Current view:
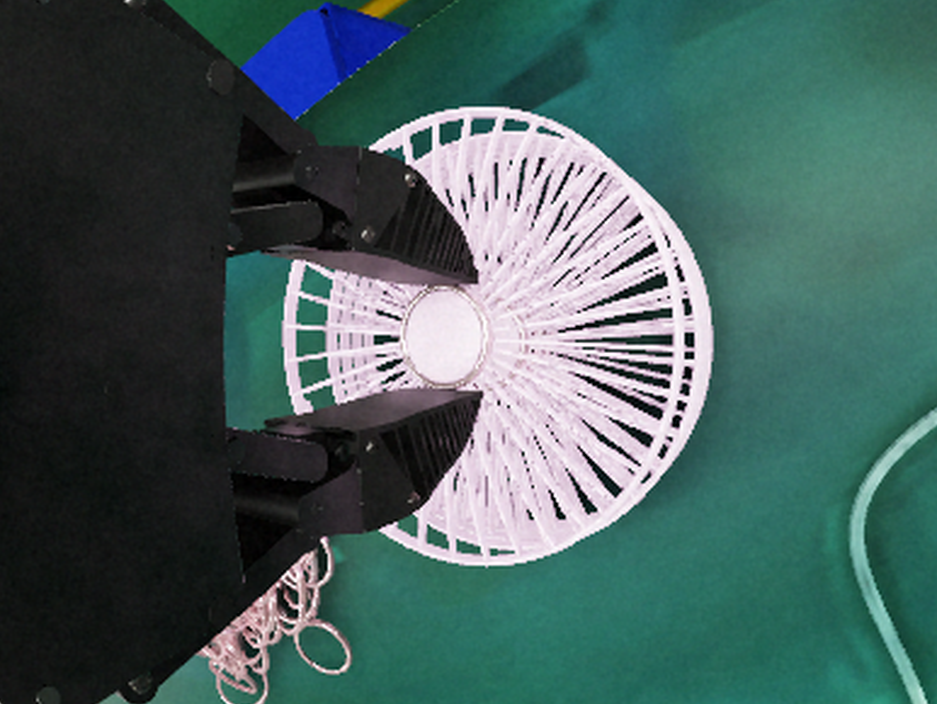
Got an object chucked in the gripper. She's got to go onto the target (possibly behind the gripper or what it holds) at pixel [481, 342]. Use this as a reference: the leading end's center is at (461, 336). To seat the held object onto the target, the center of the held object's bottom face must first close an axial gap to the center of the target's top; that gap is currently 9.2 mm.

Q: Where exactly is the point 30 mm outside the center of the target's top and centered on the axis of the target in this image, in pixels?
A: (433, 345)
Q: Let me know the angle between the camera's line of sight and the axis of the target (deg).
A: 27°
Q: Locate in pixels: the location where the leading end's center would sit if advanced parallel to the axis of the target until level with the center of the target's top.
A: (474, 336)
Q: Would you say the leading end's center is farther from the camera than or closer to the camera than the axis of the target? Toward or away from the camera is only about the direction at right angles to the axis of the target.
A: Farther
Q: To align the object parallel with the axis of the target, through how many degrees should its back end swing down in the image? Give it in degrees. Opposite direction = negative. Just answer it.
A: 1
